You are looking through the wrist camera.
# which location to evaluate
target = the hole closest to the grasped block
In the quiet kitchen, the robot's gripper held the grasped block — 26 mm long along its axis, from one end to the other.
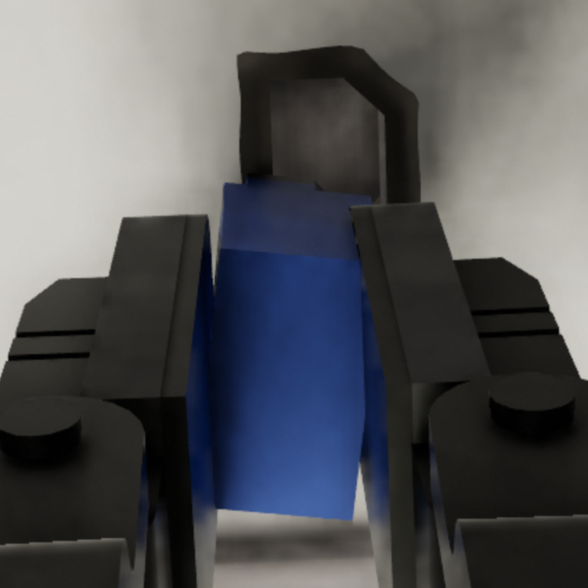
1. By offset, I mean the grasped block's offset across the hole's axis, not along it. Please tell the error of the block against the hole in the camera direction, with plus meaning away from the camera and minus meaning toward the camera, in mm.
+7.1 mm
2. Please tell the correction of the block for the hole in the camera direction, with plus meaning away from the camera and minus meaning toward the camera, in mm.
-7.1 mm
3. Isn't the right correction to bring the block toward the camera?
Yes
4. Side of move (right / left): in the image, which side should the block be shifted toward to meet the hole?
Right
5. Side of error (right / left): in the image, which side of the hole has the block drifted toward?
Left
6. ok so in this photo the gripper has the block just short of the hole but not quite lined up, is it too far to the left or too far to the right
too far to the left
